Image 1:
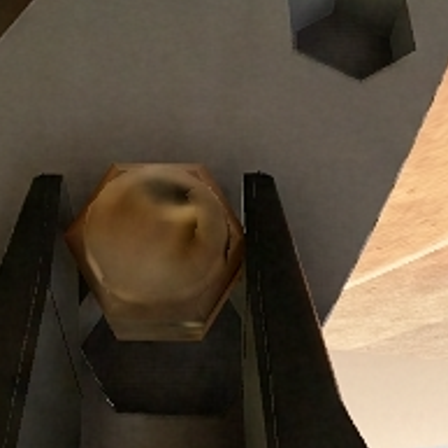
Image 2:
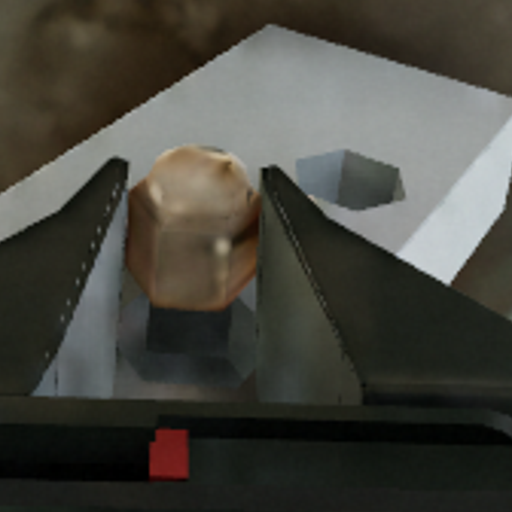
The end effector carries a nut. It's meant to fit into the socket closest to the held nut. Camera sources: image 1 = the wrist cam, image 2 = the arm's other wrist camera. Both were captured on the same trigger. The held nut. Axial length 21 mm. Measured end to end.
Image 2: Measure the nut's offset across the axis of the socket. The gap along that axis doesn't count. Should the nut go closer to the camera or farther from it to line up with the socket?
Closer

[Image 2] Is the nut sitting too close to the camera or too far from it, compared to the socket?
Too far

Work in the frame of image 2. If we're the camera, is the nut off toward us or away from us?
away from us

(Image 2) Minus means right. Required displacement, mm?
-1.0 mm

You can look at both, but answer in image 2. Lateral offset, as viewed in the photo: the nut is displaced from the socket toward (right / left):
Left

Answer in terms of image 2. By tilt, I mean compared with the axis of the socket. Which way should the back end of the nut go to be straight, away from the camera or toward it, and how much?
Away from the camera, 5.1 degrees.

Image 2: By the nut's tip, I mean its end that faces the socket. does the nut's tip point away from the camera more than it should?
yes
